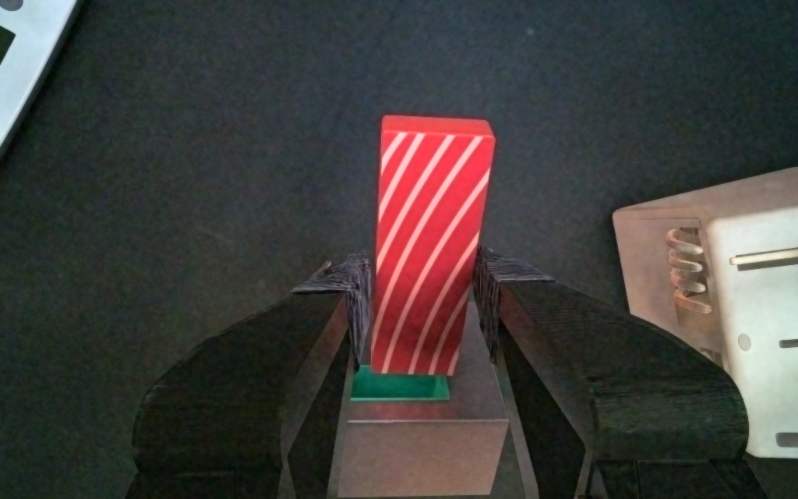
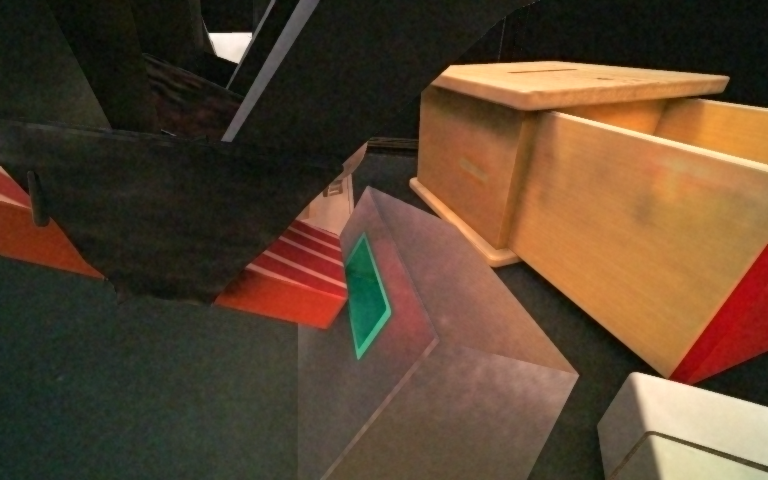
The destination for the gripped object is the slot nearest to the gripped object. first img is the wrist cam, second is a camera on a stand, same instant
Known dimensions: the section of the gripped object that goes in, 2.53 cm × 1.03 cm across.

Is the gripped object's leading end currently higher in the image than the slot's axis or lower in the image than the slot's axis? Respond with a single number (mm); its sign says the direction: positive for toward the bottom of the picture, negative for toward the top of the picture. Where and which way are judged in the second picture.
-0.3

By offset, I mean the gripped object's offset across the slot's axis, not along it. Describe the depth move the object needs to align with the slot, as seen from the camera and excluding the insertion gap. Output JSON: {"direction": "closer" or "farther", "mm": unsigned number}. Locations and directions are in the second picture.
{"direction": "closer", "mm": 5.8}

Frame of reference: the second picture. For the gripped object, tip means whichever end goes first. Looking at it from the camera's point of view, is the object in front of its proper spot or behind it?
behind

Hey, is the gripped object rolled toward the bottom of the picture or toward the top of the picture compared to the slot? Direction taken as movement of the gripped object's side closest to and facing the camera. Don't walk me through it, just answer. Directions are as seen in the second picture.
down

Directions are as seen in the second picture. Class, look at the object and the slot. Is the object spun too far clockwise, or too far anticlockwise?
clockwise
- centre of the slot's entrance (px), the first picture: (395, 381)
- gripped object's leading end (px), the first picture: (412, 362)
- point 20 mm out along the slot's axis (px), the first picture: (400, 332)
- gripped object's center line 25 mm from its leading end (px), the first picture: (419, 298)
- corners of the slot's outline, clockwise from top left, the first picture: (350, 367), (437, 367), (442, 397), (350, 397)
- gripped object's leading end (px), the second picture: (335, 278)
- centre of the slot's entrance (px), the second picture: (361, 287)
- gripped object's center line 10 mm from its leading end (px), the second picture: (296, 266)
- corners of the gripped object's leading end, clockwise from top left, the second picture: (339, 234), (350, 299), (329, 331), (323, 262)
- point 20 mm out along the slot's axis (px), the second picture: (279, 262)
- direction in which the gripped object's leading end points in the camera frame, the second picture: [0.84, 0.33, 0.43]
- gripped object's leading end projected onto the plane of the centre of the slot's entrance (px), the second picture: (352, 283)
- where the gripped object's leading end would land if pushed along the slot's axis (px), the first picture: (411, 374)
